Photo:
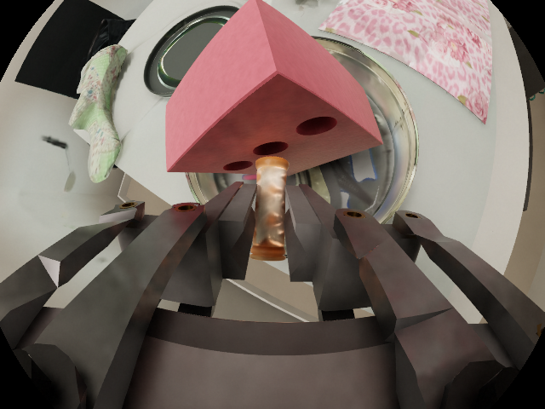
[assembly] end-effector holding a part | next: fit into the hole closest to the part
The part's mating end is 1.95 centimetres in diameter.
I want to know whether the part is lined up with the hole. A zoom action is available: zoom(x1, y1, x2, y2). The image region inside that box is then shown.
zoom(210, 110, 380, 280)
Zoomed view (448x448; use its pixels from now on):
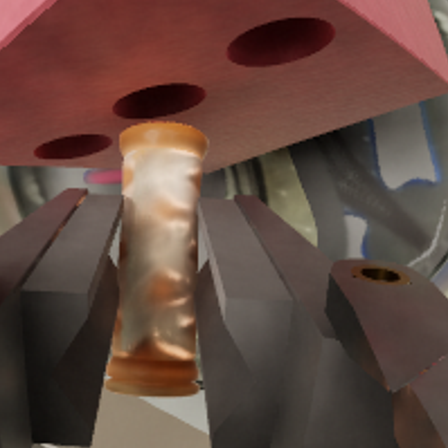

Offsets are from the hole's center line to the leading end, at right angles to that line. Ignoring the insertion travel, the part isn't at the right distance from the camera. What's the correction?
Bring it closer to the camera.

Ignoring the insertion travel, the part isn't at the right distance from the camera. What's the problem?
It's too far from the camera.

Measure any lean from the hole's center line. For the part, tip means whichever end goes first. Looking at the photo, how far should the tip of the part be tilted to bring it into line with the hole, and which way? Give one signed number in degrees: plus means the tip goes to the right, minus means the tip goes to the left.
-12.4°

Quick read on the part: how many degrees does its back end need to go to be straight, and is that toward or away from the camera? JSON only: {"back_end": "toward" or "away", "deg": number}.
{"back_end": "away", "deg": 5.2}
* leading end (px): (164, 137)
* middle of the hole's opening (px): (159, 102)
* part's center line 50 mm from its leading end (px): (153, 367)
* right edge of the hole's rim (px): (206, 94)
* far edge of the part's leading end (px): (166, 151)
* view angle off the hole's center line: 70.4°
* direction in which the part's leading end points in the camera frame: [0.05, -0.99, 0.15]
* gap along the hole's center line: 6.0 mm
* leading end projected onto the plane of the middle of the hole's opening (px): (159, 112)
